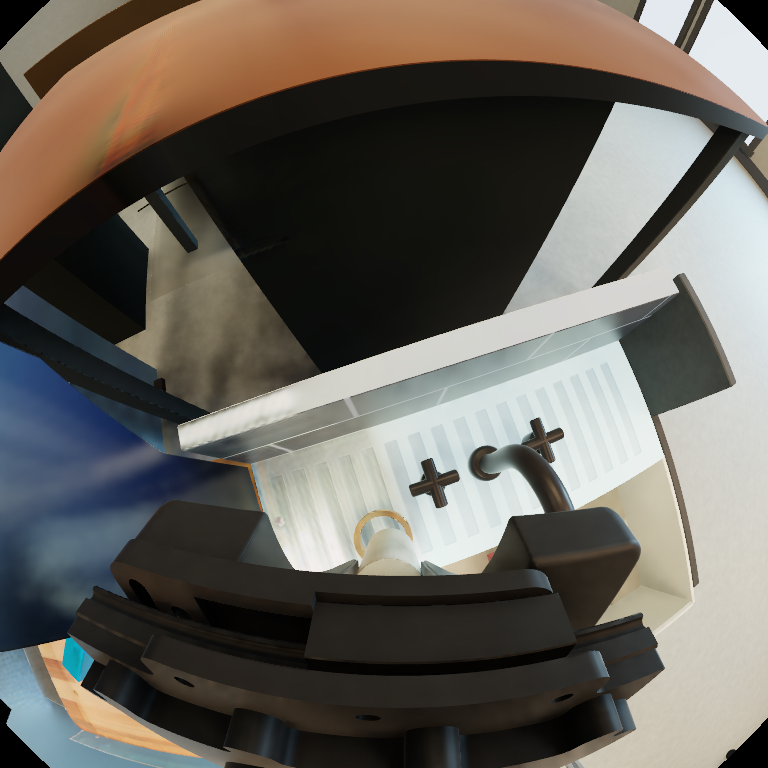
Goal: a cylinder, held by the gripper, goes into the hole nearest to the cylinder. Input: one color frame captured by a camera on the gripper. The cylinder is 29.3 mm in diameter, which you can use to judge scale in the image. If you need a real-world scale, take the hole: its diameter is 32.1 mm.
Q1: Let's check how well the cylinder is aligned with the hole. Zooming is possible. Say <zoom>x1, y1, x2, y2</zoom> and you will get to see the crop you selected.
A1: <zoom>330, 490, 450, 610</zoom>
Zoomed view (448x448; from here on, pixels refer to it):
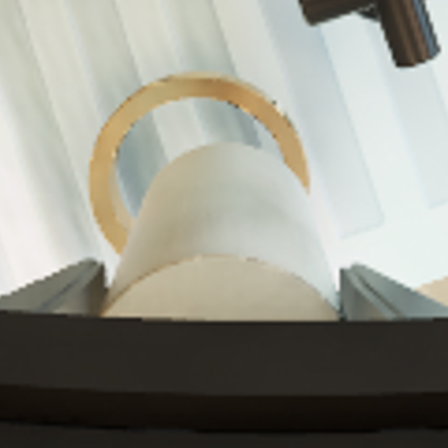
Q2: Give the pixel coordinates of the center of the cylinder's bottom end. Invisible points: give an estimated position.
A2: (225, 224)
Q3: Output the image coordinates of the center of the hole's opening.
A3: (198, 184)
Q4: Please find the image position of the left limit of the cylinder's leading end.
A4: (139, 223)
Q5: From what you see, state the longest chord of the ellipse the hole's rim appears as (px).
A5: 178 px
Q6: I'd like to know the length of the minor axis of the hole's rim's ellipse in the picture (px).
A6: 169 px
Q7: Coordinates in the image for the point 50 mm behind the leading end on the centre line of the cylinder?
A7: (223, 296)
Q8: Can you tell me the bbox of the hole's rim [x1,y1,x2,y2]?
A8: [110, 97, 287, 267]
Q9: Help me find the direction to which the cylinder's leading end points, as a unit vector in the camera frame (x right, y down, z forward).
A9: [0.02, 0.27, 0.96]
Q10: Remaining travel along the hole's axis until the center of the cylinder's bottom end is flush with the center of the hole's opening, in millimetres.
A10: Can't tell exactly from nearly end-on: about 4 to 30 mm. A side view would help.
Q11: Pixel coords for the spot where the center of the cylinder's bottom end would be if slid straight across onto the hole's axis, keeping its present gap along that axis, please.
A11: (195, 198)
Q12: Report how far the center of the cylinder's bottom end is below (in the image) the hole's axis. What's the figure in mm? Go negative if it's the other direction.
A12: 5
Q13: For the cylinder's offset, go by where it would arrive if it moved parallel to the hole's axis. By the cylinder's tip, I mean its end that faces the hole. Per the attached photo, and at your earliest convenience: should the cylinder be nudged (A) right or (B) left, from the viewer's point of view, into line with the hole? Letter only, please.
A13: B
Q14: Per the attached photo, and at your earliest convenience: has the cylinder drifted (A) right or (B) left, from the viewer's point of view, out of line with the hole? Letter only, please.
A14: A
